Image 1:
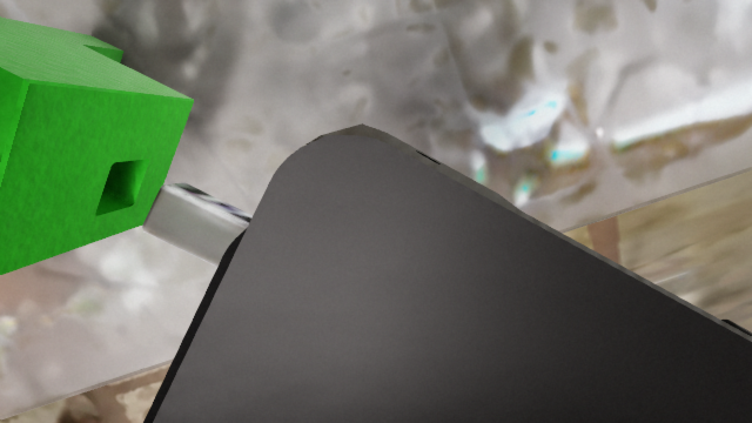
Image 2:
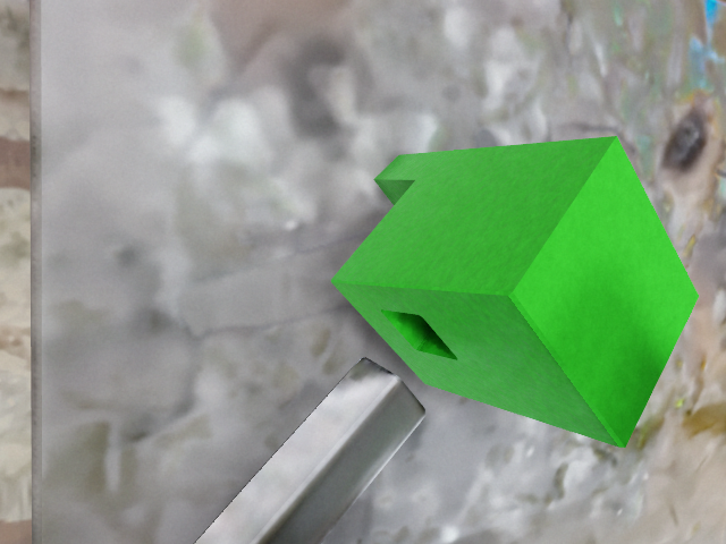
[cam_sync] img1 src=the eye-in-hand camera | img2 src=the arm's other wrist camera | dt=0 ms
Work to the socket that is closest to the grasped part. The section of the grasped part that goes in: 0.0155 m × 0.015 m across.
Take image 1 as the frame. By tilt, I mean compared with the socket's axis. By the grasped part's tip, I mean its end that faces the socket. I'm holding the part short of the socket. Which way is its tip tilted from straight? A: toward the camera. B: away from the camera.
A

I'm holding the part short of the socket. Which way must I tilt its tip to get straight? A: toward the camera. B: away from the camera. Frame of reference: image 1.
B

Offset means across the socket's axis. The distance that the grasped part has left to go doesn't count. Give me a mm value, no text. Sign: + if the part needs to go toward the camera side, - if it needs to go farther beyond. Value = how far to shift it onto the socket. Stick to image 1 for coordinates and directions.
-2.8
